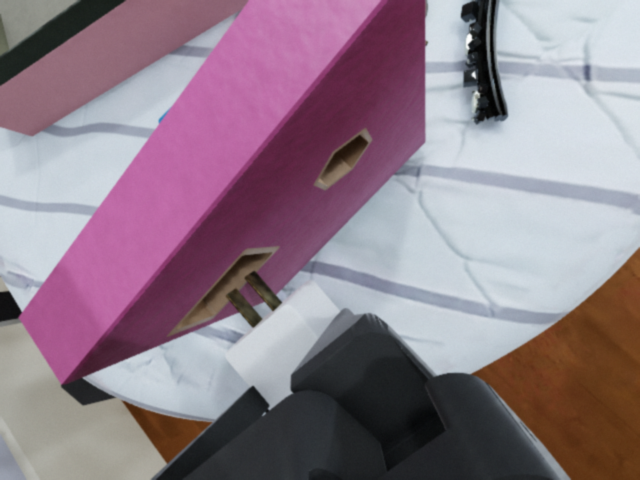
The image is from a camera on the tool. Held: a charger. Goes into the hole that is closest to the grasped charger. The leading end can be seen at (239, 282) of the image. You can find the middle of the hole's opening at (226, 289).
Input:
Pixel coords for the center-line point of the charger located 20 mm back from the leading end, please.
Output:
(273, 322)
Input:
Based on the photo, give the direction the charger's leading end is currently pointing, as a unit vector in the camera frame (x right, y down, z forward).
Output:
[-0.66, -0.75, 0.03]
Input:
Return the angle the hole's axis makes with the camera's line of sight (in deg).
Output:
74
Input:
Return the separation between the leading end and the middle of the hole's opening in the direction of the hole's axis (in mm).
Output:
1.5
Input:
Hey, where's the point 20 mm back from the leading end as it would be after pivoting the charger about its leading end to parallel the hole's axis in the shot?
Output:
(272, 322)
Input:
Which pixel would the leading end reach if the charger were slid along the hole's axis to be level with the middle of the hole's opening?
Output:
(237, 280)
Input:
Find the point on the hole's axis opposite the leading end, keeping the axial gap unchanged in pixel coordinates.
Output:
(229, 291)
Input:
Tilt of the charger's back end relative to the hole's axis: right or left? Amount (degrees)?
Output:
1 deg right
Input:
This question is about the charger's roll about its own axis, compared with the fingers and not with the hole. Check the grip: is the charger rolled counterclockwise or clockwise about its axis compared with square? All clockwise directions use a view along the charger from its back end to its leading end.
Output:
Counterclockwise
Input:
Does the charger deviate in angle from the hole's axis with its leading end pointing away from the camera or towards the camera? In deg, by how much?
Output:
10 deg towards
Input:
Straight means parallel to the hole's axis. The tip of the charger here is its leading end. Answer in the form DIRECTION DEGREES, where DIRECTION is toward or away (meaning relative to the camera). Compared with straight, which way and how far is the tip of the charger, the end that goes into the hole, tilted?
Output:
toward 10
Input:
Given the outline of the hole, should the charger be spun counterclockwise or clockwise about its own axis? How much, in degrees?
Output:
11 deg clockwise
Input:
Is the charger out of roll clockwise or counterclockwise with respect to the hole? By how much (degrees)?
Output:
11 deg counterclockwise
